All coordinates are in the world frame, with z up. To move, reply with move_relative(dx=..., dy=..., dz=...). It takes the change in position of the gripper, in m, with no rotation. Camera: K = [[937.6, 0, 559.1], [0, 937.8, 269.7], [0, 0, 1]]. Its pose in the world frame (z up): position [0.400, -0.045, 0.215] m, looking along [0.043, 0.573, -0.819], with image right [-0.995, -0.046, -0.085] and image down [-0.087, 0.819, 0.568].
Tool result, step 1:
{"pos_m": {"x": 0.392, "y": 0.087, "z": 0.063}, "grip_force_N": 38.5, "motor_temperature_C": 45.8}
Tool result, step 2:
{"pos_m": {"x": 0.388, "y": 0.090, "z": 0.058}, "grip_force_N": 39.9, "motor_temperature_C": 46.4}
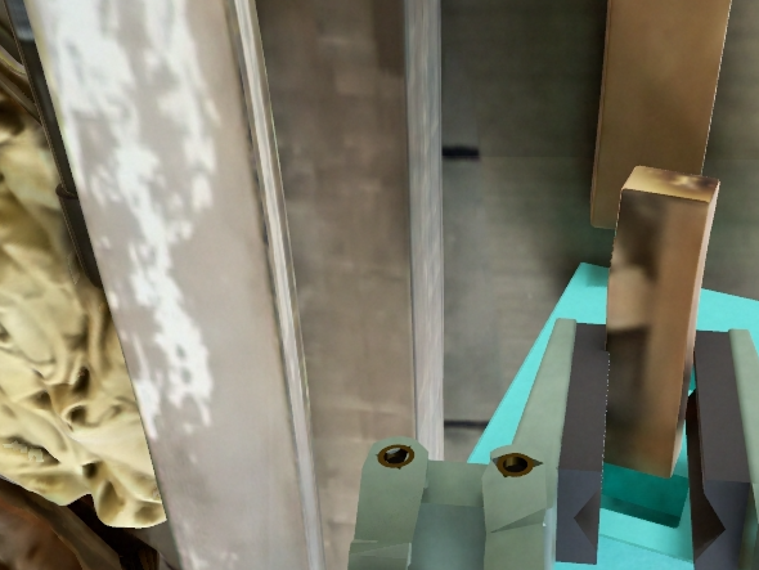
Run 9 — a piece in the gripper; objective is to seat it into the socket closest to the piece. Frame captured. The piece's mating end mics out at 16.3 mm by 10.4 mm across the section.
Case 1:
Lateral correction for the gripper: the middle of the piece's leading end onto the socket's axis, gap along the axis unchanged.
move_relative(dx=0.000, dy=0.000, dz=0.003)
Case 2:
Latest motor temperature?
46.4 C
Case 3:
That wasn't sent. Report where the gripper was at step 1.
{"x": 0.392, "y": 0.087, "z": 0.063}
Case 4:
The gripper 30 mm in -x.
move_relative(dx=-0.030, dy=0.000, dz=0.000)
